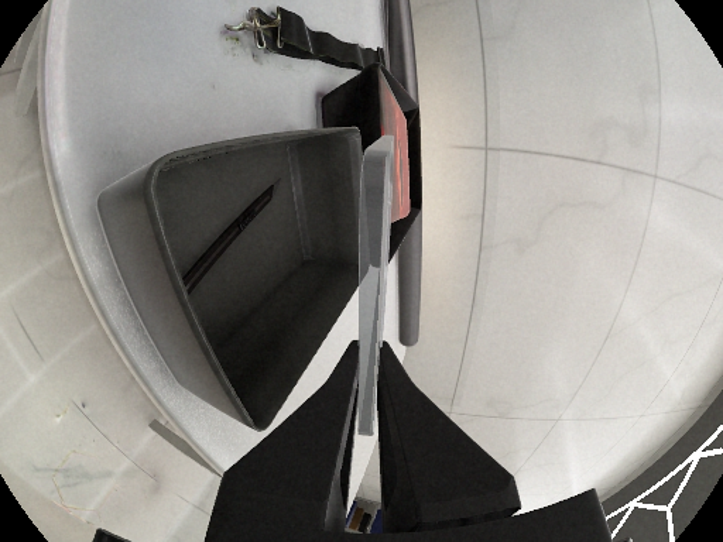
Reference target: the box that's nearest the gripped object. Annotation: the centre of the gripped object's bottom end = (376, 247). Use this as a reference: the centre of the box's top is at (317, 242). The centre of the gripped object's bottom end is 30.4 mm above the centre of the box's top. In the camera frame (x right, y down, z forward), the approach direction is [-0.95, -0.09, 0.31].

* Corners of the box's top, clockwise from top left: (142, 158), (360, 126), (370, 268), (260, 440)
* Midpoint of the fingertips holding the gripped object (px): (369, 351)
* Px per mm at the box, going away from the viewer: 0.7
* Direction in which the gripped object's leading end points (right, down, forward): [-0.99, -0.06, 0.09]
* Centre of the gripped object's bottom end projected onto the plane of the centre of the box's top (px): (334, 244)
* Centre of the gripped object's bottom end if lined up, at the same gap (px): (364, 245)

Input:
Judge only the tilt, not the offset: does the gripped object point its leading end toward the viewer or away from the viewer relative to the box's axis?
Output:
Toward

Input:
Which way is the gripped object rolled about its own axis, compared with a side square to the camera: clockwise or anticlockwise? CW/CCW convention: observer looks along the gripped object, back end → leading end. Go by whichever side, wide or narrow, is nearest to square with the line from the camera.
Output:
Anticlockwise

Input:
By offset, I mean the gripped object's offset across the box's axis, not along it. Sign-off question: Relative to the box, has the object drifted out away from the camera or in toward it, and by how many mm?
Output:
Out away from the camera, 25.9 mm
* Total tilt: 13.2 degrees
